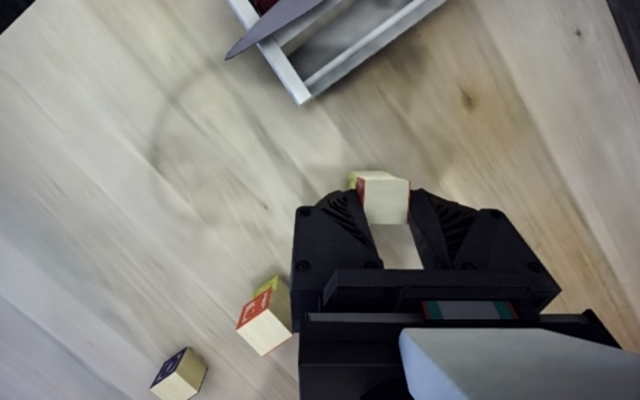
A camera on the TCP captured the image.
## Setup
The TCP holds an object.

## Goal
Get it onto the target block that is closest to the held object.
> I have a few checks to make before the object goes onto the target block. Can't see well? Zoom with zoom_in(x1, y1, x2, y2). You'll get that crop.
zoom_in(330, 140, 430, 240)
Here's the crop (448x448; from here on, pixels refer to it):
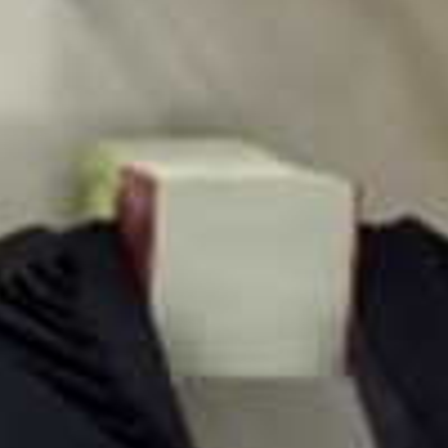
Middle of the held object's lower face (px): (207, 252)
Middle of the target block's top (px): (198, 249)
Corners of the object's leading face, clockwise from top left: (120, 163), (302, 167), (291, 339), (113, 337)
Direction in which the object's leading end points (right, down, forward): [-0.03, -0.14, 0.99]
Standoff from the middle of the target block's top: 3.8 mm
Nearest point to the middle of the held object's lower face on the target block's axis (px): (203, 254)
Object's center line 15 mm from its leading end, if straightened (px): (231, 275)
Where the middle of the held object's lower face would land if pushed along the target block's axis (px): (201, 247)
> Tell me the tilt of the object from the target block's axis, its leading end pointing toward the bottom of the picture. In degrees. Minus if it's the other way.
6
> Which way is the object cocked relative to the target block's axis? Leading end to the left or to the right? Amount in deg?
2° right
